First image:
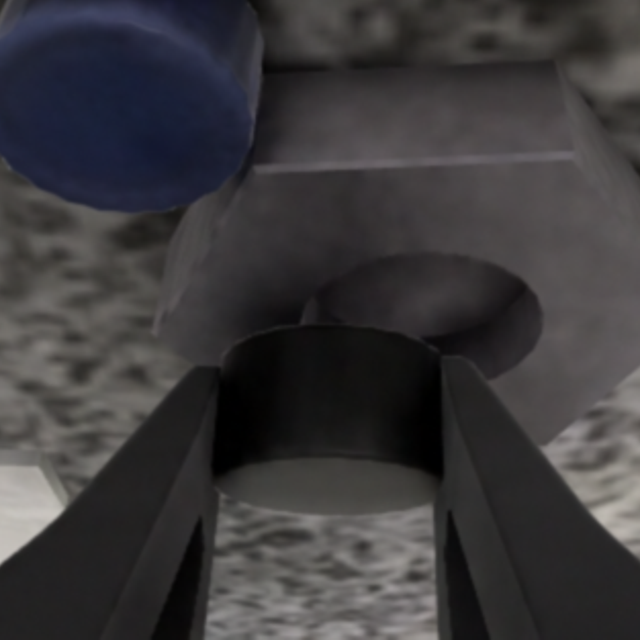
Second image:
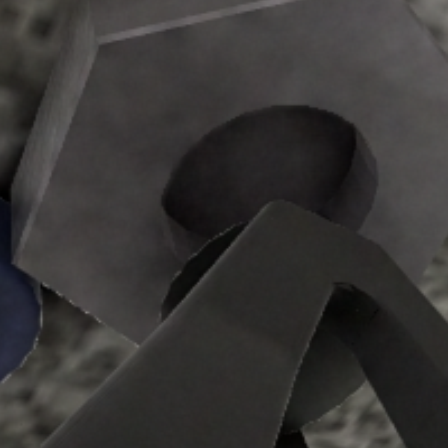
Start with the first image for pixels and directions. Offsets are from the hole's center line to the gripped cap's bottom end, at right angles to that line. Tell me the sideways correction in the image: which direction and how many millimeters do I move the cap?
Right, 10 mm

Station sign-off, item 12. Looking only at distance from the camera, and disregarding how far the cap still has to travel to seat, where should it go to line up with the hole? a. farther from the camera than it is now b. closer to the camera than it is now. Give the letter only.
b

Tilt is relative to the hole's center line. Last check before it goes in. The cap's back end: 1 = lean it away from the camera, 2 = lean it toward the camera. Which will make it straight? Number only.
2

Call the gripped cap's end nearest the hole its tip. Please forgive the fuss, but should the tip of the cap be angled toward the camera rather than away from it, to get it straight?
No

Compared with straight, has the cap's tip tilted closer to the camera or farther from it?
Closer to the camera.
